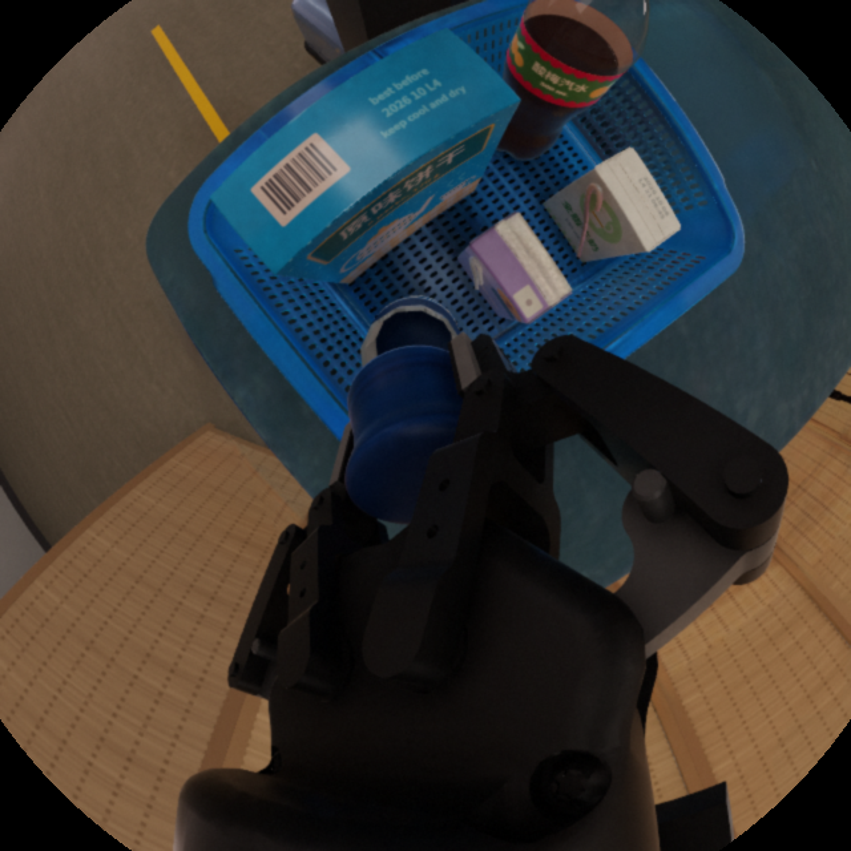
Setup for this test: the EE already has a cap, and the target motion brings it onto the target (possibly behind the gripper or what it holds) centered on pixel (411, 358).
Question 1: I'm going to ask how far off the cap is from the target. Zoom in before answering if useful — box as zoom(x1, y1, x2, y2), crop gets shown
zoom(260, 250, 530, 520)
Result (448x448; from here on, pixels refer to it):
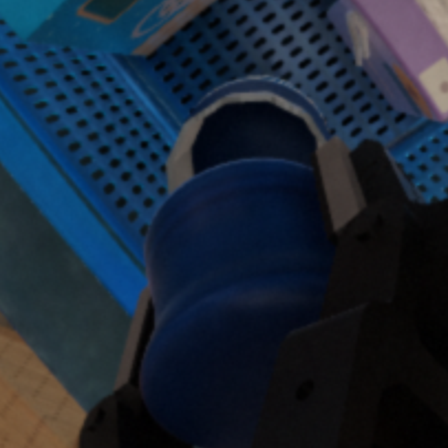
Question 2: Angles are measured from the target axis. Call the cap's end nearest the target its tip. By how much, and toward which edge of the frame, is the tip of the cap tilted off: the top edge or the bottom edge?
24° toward the top edge
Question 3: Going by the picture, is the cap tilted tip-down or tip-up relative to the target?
tip-up
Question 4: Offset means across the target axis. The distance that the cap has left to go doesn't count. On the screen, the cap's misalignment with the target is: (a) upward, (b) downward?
(b) downward
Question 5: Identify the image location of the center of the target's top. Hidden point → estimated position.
[250, 180]
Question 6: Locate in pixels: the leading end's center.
[252, 250]
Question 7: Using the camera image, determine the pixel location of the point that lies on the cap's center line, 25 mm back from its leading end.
[271, 335]
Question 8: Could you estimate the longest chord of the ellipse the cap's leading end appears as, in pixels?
214 px
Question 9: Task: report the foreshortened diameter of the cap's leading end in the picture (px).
161 px
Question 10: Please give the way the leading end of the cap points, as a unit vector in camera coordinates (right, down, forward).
[-0.17, -0.70, 0.70]
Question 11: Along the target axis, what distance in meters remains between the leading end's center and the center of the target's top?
Hard to tell when looking along the axis: about 0.0040 to 0.0190 m. A side view would settle it.
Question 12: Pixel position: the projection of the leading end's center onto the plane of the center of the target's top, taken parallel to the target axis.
[253, 233]
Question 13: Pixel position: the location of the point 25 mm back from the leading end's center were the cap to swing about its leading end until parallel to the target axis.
[247, 290]
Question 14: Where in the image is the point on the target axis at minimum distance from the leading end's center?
[248, 191]
